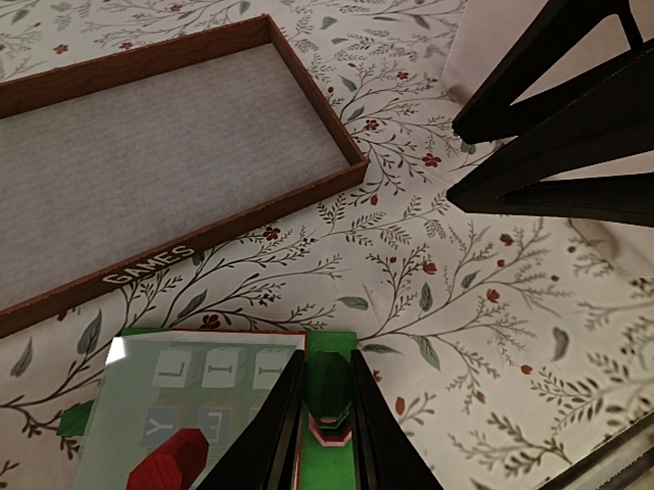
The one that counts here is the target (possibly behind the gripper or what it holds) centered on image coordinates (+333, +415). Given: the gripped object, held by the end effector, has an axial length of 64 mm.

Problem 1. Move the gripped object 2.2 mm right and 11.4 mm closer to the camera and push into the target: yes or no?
No. That move goes the wrong way. Swing the gripped object's rear end 25° farther from the camera, pivoting on its leading end. Move the gripped object 2.2 mm right and 11.4 mm farther from the camera. Then guide it straight in.
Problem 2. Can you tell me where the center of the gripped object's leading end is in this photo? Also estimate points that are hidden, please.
(328, 404)
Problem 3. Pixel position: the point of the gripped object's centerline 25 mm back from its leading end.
(328, 397)
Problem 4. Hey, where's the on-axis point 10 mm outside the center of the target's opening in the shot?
(334, 423)
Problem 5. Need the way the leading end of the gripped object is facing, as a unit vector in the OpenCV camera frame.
[0.02, 0.69, 0.73]
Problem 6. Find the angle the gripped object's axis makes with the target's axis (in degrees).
25
